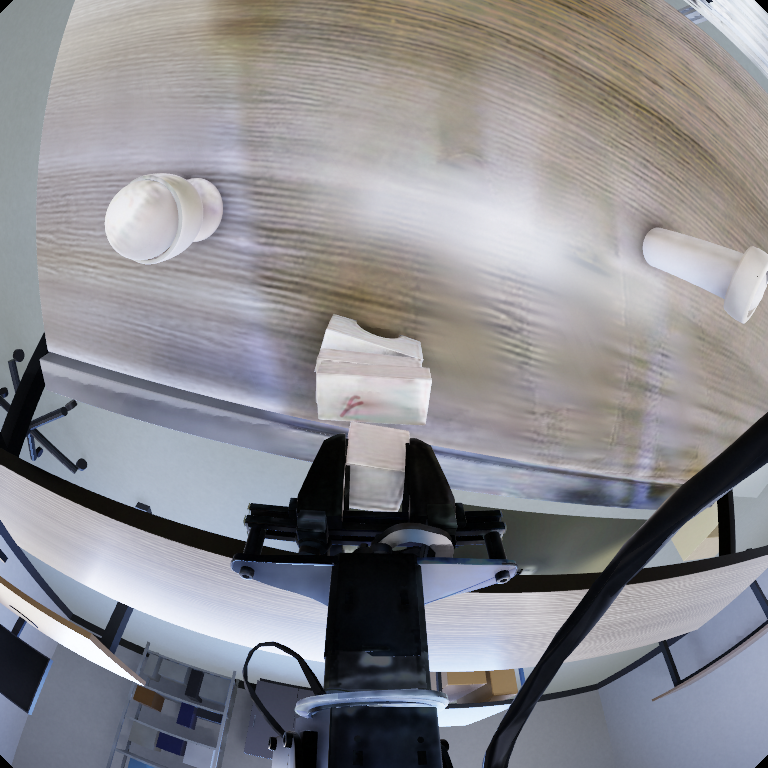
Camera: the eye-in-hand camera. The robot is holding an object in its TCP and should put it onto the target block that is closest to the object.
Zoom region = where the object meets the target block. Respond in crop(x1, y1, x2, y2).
crop(260, 310, 460, 510)
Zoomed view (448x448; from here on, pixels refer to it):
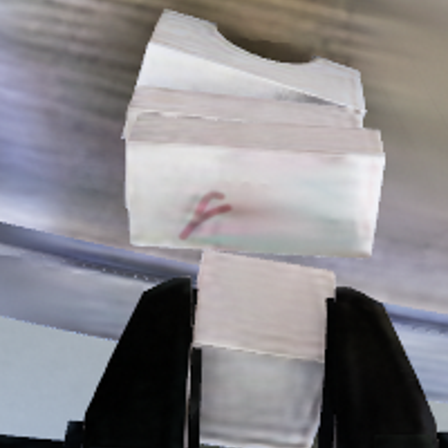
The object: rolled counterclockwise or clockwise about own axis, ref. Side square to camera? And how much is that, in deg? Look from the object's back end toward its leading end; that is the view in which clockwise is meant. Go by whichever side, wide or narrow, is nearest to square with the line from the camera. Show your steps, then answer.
Across its leading end, its midline runs from [192, 297] to [318, 318]
Square to the camera, that would run from [191, 306] to [320, 309]
So it's rolled about 10° clockwise
So: 10 deg clockwise
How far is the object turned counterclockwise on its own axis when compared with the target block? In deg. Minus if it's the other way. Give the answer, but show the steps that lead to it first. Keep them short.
Across its leading end, its midline runs from [192, 297] to [318, 318]
Matched to the target block, that would run from [191, 305] to [320, 310]
So it's rolled about 9° clockwise
So: -9
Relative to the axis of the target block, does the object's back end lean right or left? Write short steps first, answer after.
Leading end at [256, 308]
20 mm back along its center line: [255, 372]
If it were straight, that would be at [252, 370]
The difference has a component of 3.0 px right
At about 4.96 px/mm, that's 3.0 / 4.96 = 0.6 mm
Its back end leans asin(0.6 / 20) = 2° that way, so its leading end points left
So: Right
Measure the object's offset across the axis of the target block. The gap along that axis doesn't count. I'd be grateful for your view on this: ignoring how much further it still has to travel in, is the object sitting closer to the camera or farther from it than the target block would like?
farther
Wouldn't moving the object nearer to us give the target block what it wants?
Yes
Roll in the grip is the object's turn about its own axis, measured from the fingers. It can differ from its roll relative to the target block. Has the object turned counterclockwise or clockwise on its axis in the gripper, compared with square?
Clockwise
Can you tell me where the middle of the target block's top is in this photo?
[252, 204]
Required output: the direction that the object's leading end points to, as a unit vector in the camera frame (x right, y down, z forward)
[-0.01, -0.51, 0.86]
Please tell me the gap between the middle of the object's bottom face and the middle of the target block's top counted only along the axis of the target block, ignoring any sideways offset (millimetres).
22.6
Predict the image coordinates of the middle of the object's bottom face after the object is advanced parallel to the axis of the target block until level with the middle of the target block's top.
[260, 249]
